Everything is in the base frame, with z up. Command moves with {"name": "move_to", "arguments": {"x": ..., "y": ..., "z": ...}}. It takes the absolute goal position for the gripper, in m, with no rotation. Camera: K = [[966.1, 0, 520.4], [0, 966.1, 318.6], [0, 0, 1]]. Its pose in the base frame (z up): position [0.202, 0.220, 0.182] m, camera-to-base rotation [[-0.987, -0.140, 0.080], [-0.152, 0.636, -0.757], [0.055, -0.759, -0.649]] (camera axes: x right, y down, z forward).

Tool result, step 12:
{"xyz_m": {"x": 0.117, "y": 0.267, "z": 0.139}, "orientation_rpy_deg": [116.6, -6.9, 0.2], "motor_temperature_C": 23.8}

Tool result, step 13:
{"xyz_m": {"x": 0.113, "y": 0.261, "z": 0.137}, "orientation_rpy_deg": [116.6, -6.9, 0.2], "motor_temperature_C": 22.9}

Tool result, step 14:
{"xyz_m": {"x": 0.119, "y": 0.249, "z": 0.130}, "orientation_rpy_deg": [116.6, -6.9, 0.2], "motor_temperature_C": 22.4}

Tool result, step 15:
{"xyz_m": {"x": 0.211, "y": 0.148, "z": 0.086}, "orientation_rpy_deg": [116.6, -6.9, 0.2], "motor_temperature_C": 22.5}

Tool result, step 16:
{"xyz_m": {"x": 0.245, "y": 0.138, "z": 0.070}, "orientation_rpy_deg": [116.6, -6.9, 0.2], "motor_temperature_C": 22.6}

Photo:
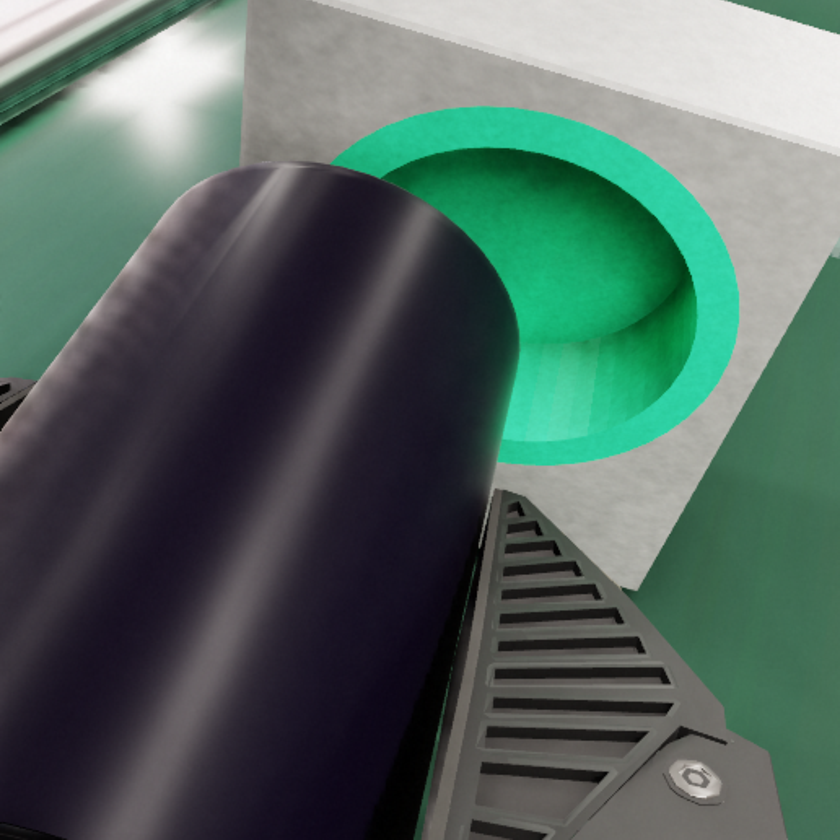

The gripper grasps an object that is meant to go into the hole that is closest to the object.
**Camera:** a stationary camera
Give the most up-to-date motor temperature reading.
22.6 C
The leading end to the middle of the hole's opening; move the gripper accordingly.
{"name": "move_to", "arguments": {"x": 0.219, "y": 0.125, "z": 0.066}}
